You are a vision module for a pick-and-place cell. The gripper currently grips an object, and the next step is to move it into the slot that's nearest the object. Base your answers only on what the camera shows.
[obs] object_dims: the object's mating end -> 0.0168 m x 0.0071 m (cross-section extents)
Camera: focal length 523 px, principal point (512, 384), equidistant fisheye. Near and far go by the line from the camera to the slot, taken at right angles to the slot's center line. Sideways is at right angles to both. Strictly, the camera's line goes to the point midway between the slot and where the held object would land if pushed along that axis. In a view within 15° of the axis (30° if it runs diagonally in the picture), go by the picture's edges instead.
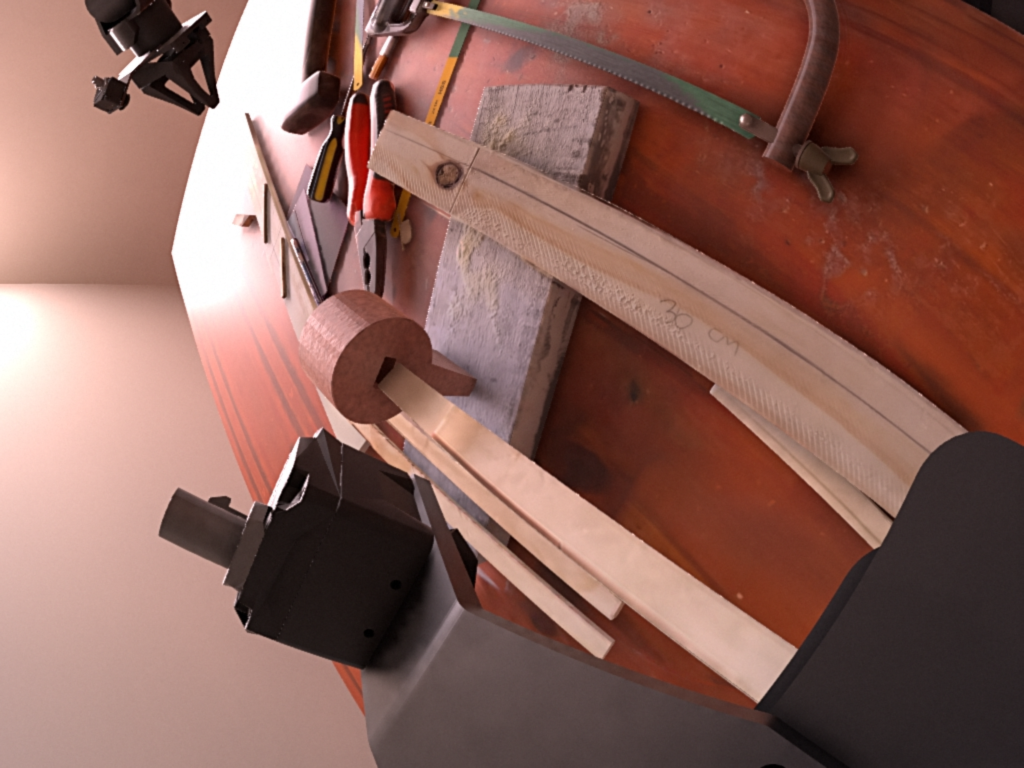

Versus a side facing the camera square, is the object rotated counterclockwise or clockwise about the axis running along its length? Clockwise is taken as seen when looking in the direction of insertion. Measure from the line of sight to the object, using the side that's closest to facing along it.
Clockwise

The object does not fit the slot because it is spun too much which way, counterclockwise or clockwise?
clockwise

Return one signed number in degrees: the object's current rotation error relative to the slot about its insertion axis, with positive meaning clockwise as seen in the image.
28

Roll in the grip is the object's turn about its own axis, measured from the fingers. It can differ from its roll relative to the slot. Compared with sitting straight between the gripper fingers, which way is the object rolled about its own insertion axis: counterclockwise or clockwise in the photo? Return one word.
clockwise

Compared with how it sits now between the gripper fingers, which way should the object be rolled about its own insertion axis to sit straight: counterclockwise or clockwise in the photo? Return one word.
counterclockwise

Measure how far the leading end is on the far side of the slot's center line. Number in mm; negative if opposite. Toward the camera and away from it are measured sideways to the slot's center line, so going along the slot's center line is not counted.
4.3

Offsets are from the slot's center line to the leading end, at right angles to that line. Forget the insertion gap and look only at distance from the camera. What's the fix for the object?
Move it toward the camera.

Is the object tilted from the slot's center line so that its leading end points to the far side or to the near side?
Far side

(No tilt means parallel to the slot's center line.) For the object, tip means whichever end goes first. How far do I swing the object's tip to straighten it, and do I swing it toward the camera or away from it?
11°, toward the camera

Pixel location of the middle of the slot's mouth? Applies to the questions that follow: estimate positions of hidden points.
(385, 373)

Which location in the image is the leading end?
(390, 377)

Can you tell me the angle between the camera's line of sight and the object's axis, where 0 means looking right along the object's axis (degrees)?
33

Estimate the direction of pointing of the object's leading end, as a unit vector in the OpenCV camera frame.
[-0.60, -0.36, 0.72]

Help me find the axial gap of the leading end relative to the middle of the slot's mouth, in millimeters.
0.6

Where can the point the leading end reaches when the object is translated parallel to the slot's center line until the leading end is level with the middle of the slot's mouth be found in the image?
(390, 376)

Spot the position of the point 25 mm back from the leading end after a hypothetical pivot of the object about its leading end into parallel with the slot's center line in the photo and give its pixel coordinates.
(418, 400)

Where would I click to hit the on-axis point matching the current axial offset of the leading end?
(385, 374)
